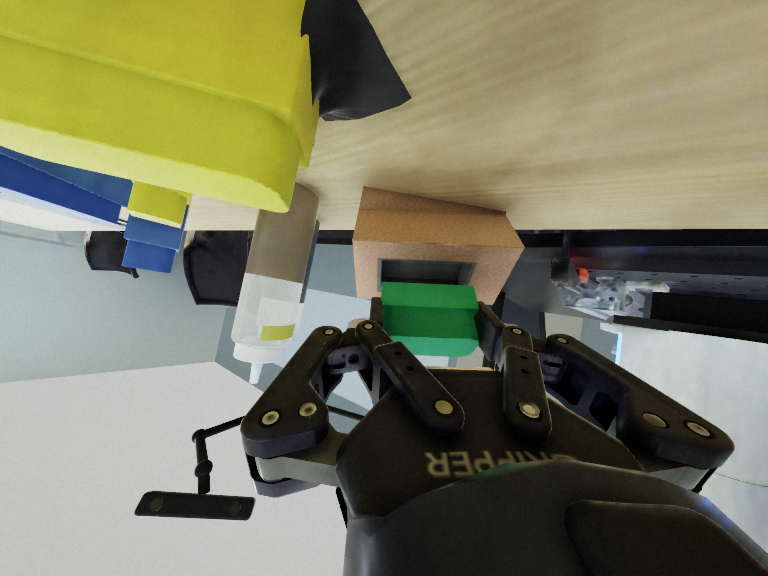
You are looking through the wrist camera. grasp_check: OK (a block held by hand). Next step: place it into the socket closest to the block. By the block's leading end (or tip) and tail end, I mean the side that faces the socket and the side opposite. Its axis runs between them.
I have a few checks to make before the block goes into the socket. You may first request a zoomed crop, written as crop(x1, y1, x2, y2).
crop(320, 220, 510, 410)
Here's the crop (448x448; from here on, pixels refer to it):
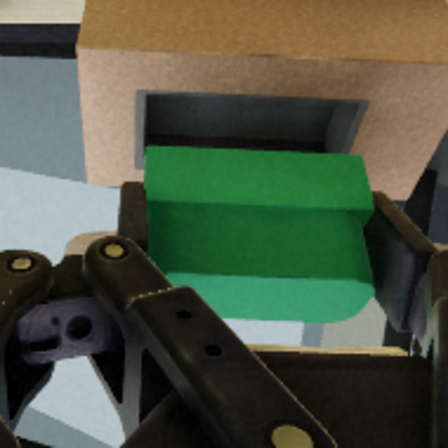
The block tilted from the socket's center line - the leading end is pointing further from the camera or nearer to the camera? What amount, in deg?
6° nearer
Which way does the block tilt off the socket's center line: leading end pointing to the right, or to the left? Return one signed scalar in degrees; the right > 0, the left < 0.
1
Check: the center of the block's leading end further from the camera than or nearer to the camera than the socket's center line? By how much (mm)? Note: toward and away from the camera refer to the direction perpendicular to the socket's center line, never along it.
4.2 mm further
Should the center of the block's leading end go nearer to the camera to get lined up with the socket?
yes
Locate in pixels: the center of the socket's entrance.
(244, 137)
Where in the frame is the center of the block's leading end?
(245, 181)
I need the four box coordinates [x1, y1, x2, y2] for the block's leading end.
[143, 145, 363, 212]
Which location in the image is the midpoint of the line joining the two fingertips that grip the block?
(246, 207)
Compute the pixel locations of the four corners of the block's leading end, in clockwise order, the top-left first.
(145, 145), (363, 155), (332, 212), (143, 204)
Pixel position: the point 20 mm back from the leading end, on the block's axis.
(250, 238)
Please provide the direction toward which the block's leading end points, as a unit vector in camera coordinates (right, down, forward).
[0.03, -0.79, 0.61]
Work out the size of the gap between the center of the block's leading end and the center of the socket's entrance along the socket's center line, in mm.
15.0
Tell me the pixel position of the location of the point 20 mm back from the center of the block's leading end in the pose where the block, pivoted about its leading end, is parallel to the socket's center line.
(251, 234)
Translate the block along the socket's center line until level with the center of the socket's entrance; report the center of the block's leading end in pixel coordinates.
(242, 147)
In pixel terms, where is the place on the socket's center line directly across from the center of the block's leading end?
(247, 172)
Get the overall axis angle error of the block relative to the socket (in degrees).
6
